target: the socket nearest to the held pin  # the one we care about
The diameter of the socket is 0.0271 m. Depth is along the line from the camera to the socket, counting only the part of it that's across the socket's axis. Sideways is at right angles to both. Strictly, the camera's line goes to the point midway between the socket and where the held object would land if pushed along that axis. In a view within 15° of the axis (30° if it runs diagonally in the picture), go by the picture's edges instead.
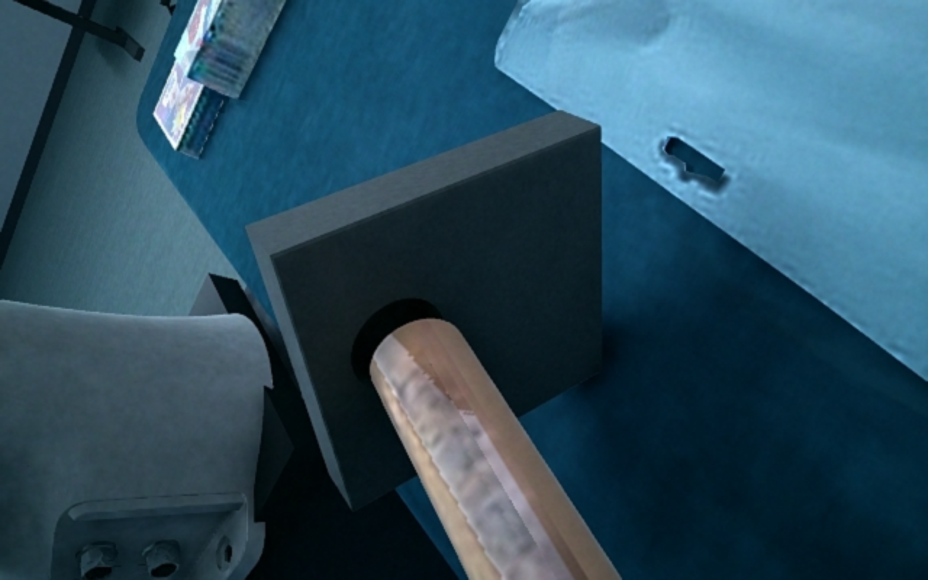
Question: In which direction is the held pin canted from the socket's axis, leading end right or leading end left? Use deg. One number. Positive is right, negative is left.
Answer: +11
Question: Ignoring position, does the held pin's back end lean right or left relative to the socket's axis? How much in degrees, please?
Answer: 11 degrees left
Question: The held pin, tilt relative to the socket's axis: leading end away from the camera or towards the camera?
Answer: towards
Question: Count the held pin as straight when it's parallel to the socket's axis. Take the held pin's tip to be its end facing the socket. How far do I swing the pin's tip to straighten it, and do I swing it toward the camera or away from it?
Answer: 6°, away from the camera
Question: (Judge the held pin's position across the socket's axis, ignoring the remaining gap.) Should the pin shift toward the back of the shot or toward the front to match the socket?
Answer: Toward the front
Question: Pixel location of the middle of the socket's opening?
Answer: (399, 345)
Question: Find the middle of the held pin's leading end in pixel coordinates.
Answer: (413, 352)
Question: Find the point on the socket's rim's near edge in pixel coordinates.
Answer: (371, 316)
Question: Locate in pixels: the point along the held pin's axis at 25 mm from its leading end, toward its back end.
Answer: (454, 423)
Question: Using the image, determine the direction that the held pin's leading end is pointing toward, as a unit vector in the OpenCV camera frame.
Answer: [-0.43, -0.61, 0.67]
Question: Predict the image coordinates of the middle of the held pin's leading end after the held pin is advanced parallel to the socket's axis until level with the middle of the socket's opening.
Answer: (407, 345)
